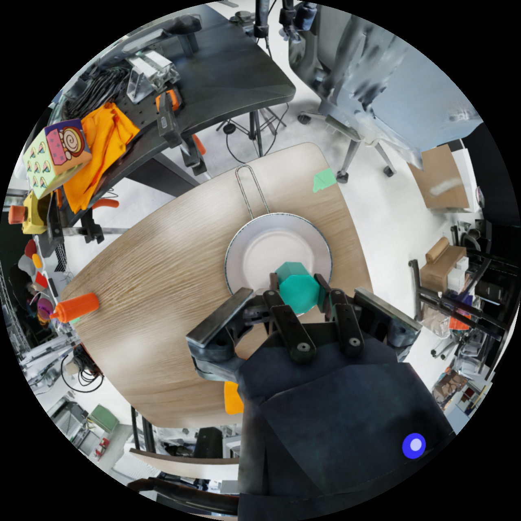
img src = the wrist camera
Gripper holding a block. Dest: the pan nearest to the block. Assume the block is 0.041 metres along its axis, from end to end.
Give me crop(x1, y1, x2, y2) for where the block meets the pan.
crop(190, 160, 380, 350)
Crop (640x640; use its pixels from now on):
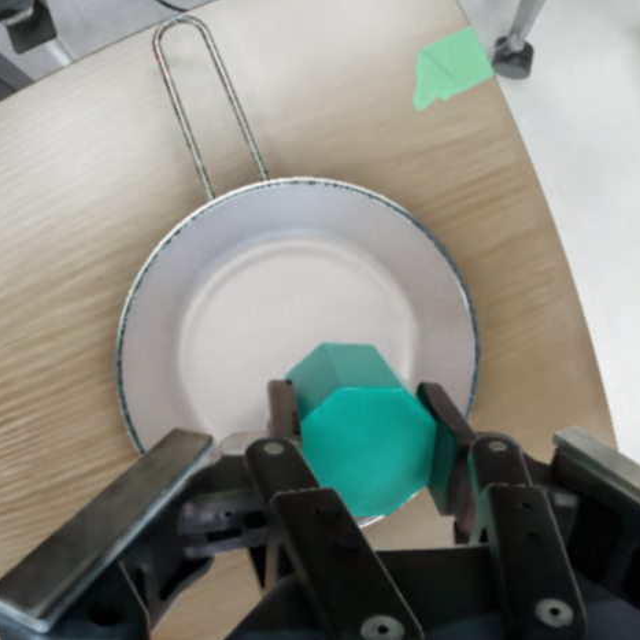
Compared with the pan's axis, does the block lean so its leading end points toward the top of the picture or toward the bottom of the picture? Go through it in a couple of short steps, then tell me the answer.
Leading end at (343, 398)
30 mm back along its center line: (359, 437)
If it were straight, that would be at (365, 425)
The difference has a component of 12.3 px toward the bottom of the picture
At about 3.55 px/mm, that's 12.3 / 3.55 = 3.5 mm
Its rear end leans asin(3.5 / 30) = 7° that way, so its leading end points toward the top of the picture
Answer: Up
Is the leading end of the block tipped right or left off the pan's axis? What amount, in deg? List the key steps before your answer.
Leading end at (343, 398)
30 mm back along its center line: (359, 437)
If it were straight, that would be at (365, 425)
The difference has a component of 5.1 px left
At about 3.59 px/mm, that's 5.1 / 3.59 = 1.4 mm
Its rear end leans asin(1.4 / 30) = 3° that way, so its leading end points right
Answer: Right, 3 deg
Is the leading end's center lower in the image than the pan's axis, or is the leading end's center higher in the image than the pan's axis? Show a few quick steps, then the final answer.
Leading end at (343, 398), pan at (305, 370)
Gap along the axis ≈ 28.9 mm
Pushed straight in, it lands at (327, 379)
Its miss has a component of 9.5 px toward the bottom of the picture
Scale that way ≈ 2.72 px/mm
Offset = 9.5 / 2.72 = 3.5 mm
Answer: Lower
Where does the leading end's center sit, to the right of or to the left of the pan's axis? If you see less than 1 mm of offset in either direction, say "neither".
Right
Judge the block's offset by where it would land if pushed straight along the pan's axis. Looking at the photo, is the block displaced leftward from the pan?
No
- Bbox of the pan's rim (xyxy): [124, 186, 474, 533]
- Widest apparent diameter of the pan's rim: 354 px
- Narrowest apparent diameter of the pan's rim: 343 px
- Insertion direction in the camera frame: [-0.03, -0.15, 0.99]
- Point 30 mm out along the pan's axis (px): (318, 389)
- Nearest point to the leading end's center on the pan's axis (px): (318, 388)
